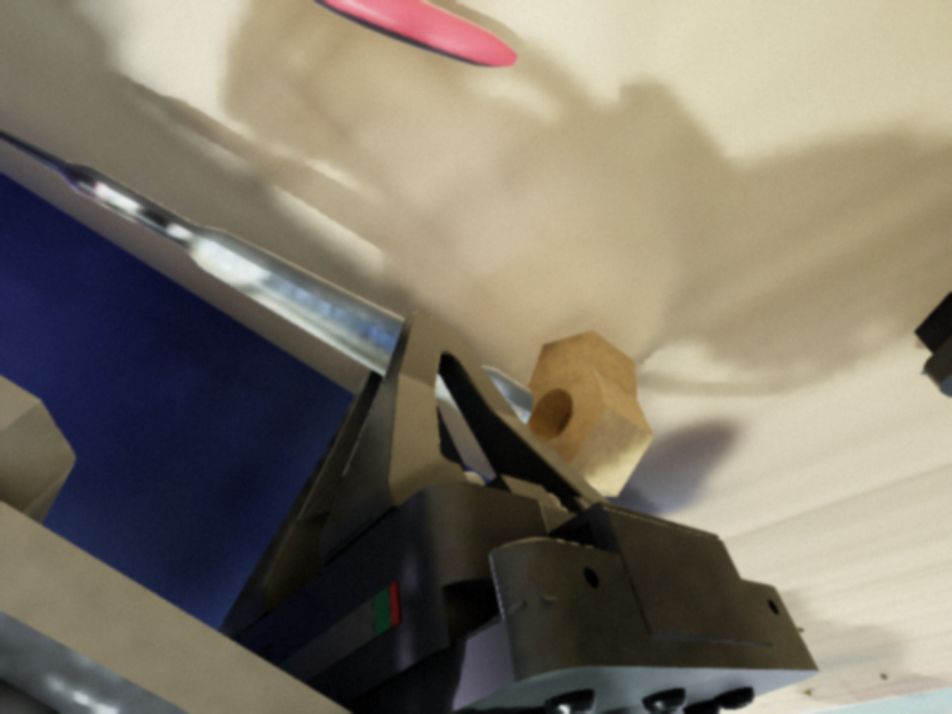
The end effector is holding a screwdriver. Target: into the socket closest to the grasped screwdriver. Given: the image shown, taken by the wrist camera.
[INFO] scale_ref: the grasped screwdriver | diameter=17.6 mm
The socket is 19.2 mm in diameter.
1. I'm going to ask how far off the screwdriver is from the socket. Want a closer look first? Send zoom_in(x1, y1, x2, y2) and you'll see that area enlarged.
zoom_in(330, 290, 630, 590)
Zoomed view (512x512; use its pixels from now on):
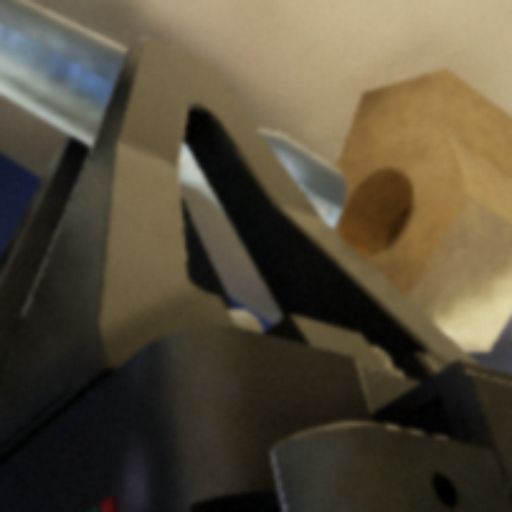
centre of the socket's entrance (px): [375, 211]
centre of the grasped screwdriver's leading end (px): [315, 210]
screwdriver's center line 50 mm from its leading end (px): [76, 80]
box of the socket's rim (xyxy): [340, 167, 413, 257]
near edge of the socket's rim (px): [404, 227]
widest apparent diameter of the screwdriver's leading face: 93 px
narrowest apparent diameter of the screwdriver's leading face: 47 px
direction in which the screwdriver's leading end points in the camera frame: [0.79, 0.46, 0.41]
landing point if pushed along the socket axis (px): [387, 251]
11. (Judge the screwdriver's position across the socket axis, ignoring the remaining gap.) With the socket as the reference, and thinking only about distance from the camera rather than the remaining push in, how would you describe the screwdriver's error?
Closer to the camera than the target
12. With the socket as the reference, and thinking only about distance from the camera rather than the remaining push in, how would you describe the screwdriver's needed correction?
Further from the camera
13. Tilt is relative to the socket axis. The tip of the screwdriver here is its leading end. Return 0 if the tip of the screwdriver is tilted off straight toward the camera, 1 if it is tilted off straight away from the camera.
0
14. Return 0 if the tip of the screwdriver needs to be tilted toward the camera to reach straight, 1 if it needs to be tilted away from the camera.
1
